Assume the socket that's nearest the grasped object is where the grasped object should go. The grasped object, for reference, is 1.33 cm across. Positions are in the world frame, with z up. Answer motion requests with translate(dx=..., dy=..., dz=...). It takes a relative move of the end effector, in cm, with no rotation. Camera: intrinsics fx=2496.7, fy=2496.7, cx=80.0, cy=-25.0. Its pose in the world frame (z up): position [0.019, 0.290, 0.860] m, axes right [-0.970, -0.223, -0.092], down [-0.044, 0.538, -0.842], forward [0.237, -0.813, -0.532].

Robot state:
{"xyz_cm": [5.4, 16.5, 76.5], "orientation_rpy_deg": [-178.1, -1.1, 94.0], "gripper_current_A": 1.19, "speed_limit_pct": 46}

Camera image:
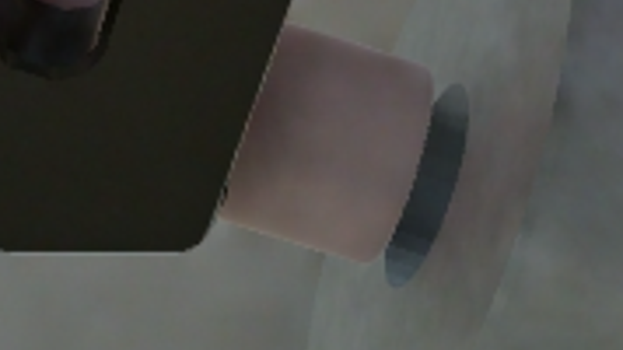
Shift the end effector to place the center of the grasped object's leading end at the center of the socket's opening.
translate(dx=-0.1, dy=-0.2, dz=-0.3)
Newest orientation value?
[-178.1, -1.1, 94.0]
